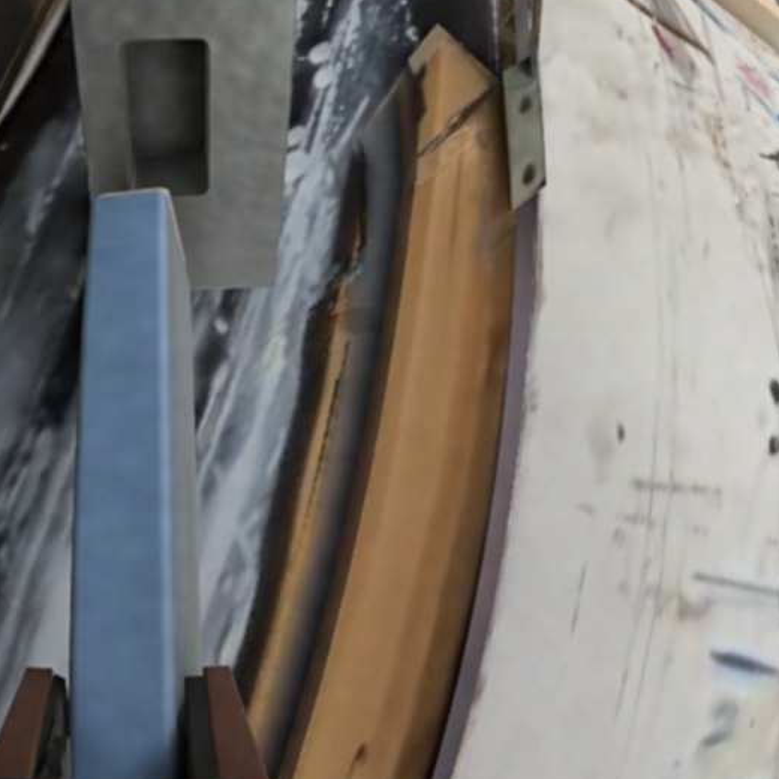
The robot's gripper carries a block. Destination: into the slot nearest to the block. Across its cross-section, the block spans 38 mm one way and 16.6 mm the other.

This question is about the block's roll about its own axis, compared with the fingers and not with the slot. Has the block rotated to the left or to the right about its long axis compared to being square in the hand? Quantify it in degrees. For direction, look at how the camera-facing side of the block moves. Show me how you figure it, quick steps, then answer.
Across its leading end, its midline runs from (111, 233) to (177, 226)
Square in the fingers, that would run from (110, 230) to (177, 229)
So it's rolled about 9° to the left
Answer: Left, 9°
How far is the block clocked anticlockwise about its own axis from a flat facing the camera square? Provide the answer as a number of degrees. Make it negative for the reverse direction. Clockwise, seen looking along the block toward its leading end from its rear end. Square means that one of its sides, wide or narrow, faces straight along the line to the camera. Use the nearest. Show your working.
Across its leading end, its midline runs from (111, 233) to (177, 226)
Square to the camera, that would run from (110, 229) to (177, 230)
So it's rolled about 11° anticlockwise
Answer: 11
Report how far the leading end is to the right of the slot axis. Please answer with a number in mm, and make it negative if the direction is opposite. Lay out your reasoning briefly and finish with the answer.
Leading end at (144, 230), slot at (166, 122)
Gap along the axis ≈ 7.5 mm
Pushed straight in, it lands at (144, 210)
Its miss has a component of 20.8 px to the left
Scale that way ≈ 4.36 px/mm
Offset = 20.8 / 4.36 = 4.8 mm
Answer: -4.8
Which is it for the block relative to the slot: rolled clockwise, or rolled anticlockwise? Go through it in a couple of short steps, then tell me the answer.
Across its leading end, its midline runs from (111, 233) to (177, 226)
Matched to the slot, that would run from (110, 230) to (177, 229)
So it's rolled about 7° anticlockwise
Answer: Anticlockwise
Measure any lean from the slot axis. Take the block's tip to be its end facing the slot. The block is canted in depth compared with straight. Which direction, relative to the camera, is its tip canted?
Toward the camera
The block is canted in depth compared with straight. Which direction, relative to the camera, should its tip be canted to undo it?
Away from the camera
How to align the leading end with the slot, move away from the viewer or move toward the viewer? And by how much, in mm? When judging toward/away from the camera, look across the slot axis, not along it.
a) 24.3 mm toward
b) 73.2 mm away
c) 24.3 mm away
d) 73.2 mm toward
a
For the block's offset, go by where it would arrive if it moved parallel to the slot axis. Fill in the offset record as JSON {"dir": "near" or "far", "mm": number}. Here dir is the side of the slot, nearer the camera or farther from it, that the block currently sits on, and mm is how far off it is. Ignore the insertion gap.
{"dir": "far", "mm": 24.3}
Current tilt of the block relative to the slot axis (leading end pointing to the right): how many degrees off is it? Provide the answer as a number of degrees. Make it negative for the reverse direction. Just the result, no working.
-1
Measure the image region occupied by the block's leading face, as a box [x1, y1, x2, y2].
[95, 181, 186, 271]
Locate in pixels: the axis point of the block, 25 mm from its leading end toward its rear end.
(142, 324)
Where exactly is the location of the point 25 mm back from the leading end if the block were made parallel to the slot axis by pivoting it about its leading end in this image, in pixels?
(141, 307)
